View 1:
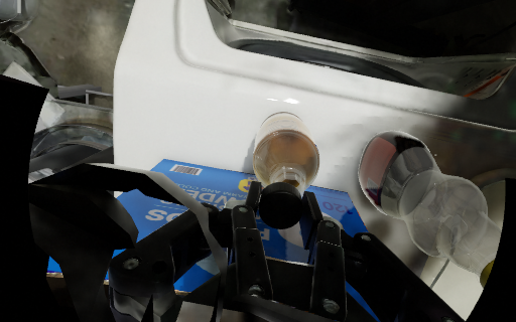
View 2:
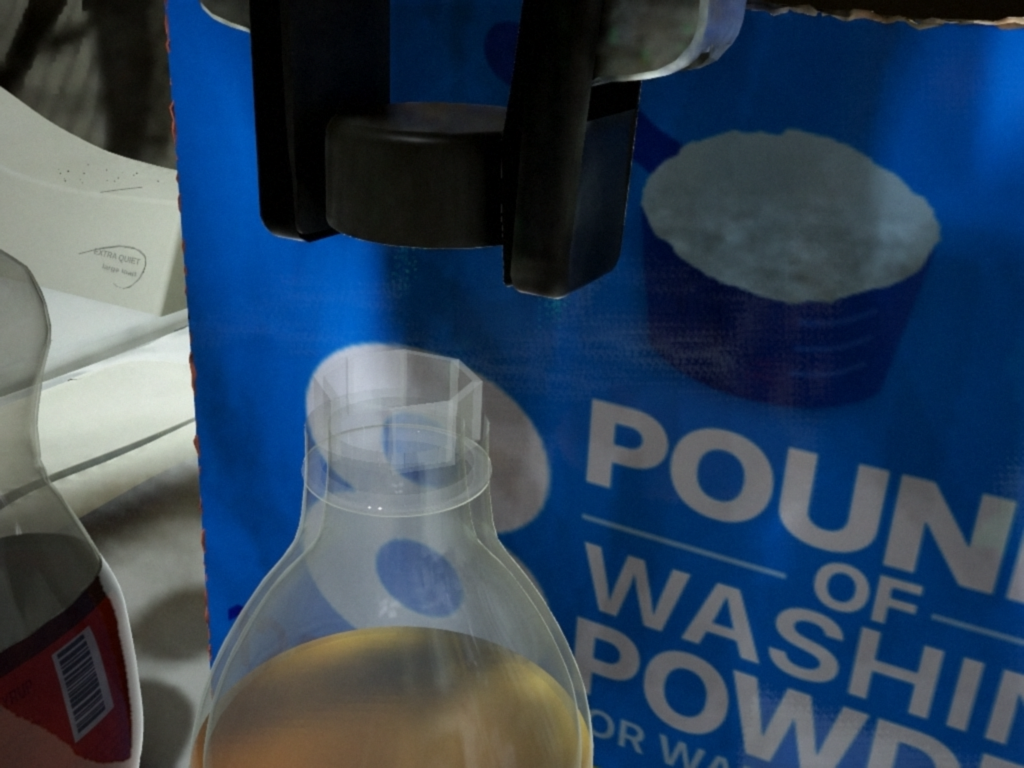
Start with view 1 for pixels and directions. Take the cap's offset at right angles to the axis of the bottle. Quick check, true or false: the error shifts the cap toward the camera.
True

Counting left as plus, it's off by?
7.5 mm

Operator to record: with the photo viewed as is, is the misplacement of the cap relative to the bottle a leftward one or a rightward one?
Leftward
